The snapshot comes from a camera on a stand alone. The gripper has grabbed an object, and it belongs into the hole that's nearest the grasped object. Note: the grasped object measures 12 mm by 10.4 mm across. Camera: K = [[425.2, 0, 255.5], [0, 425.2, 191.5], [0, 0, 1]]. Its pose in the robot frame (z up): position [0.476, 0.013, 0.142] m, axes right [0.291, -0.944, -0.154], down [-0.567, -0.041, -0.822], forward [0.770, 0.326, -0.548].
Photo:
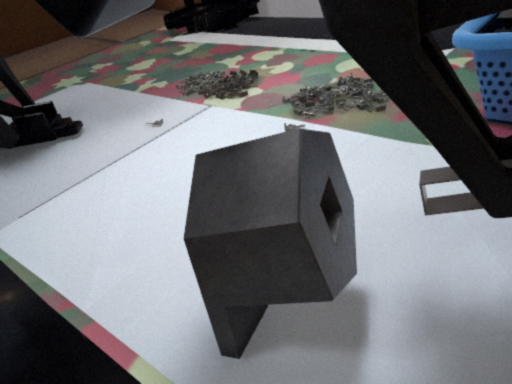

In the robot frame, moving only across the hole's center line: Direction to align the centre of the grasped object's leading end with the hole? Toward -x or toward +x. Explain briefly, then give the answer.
Move toward the bottom of the picture ≈ 0.6 mm, along [-0.56, -0.21, -0.80]
Move away from the viewer ≈ -4.5 mm, along [0.83, -0.14, -0.55]
x: 0.6 × -0.56 + -4.5 × 0.83 = -4.1 mm
Answer: -x
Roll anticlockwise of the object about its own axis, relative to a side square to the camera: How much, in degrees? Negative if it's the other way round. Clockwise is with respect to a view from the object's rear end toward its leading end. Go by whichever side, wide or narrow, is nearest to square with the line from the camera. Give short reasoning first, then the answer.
Across its leading end, its midline runs from (419, 177) to (425, 207)
Square to the camera, that would run from (419, 176) to (424, 209)
So it's rolled about 22° anticlockwise
Answer: 22
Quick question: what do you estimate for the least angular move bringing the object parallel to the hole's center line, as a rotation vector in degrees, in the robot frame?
[-2, 0, 0]
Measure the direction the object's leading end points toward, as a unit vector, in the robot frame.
[0.00, 0.97, -0.22]
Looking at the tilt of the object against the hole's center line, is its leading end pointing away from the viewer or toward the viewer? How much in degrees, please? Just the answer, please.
1° toward
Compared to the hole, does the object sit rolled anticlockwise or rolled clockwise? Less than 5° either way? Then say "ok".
Clockwise
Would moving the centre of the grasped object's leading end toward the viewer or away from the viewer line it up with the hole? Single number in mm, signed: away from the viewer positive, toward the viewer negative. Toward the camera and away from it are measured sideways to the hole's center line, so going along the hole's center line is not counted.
-4.5
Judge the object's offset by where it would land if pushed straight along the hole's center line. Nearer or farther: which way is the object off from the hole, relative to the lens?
Farther
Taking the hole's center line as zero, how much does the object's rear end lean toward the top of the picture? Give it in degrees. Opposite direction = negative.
-1
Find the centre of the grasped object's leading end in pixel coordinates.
(422, 192)
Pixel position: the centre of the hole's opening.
(331, 208)
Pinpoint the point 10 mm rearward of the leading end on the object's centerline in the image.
(457, 187)
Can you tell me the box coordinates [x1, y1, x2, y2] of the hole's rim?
[319, 175, 342, 243]
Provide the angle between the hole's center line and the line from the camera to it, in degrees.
73
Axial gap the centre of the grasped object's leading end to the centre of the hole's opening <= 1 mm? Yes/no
No
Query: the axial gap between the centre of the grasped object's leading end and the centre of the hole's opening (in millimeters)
28.1
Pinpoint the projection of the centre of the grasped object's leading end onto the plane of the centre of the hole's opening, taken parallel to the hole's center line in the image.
(335, 206)
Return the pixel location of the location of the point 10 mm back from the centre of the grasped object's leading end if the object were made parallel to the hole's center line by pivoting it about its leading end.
(457, 187)
